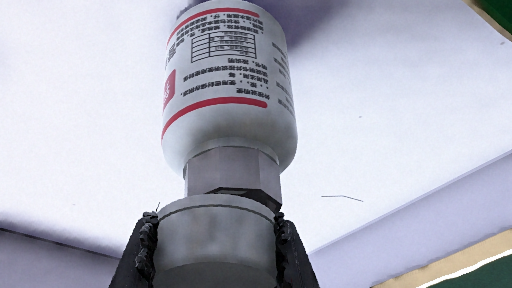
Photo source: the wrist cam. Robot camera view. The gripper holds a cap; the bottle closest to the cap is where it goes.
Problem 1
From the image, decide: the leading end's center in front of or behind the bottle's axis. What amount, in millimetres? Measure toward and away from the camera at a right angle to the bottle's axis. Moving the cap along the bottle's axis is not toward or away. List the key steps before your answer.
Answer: Leading end at [215, 225], bottle at [232, 212]
Gap along the axis ≈ 3.5 mm
Pushed straight on, it lands at [215, 212]
Its miss has a component of 0.4 px toward the viewer
Scale that way ≈ 1.99 px/mm
Offset = 0.4 / 1.99 = 0.2 mm
Answer: 0.2 mm in front

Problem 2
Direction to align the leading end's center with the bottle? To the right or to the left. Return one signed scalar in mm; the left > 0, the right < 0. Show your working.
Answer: Leading end at [215, 225], bottle at [232, 212]
Gap along the axis ≈ 3.5 mm
Pushed straight on, it lands at [215, 212]
Its miss has a component of 16.9 px to the left
Scale that way ≈ 4.14 px/mm
Offset = 16.9 / 4.14 = 4.1 mm
Answer: -4.1

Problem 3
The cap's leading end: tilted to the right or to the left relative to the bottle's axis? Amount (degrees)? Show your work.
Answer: Leading end at [215, 225]
10 mm back along its center line: [215, 264]
If it were straight, that would be at [216, 264]
The difference has a component of 1.5 px to the left
At about 4.42 px/mm, that's 1.5 / 4.42 = 0.3 mm
Its back end leans asin(0.3 / 10) = 2° that way, so its leading end points to the right
Answer: 2° right

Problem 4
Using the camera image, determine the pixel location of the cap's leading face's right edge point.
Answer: [278, 225]

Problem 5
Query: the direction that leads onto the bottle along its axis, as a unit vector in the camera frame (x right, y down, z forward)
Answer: [-0.06, -0.81, 0.58]

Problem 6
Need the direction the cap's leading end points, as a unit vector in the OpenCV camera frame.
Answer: [-0.02, -0.81, 0.59]

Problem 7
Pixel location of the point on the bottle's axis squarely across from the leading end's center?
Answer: [233, 225]
